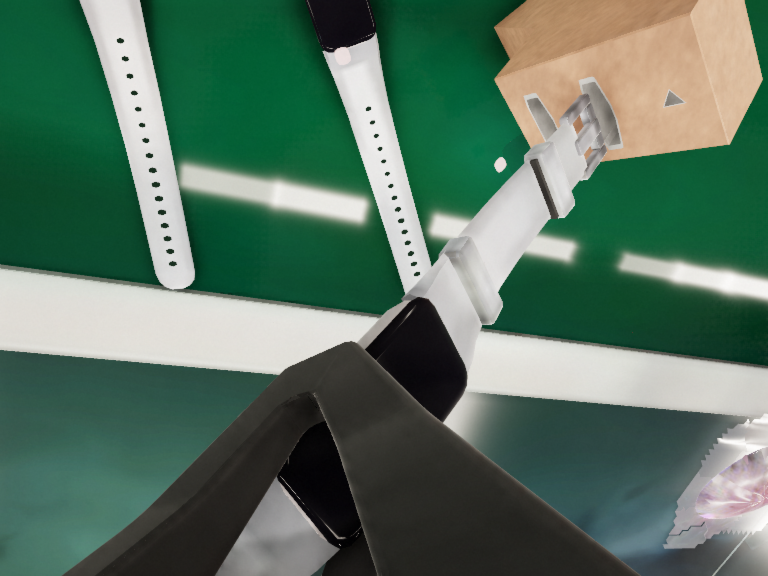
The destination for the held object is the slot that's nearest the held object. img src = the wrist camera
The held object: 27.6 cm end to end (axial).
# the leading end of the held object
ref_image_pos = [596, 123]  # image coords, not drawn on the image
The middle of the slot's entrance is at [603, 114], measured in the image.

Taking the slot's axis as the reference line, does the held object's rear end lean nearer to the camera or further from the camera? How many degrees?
13 degrees nearer

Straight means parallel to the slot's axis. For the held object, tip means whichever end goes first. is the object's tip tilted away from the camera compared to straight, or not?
yes

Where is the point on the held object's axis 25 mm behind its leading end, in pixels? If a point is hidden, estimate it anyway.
[564, 160]

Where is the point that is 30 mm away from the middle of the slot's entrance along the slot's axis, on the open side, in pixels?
[561, 177]

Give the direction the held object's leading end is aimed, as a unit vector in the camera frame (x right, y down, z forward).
[0.59, -0.60, 0.54]

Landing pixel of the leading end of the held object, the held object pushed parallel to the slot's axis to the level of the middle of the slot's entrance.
[603, 112]

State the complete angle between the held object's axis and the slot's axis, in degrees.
14
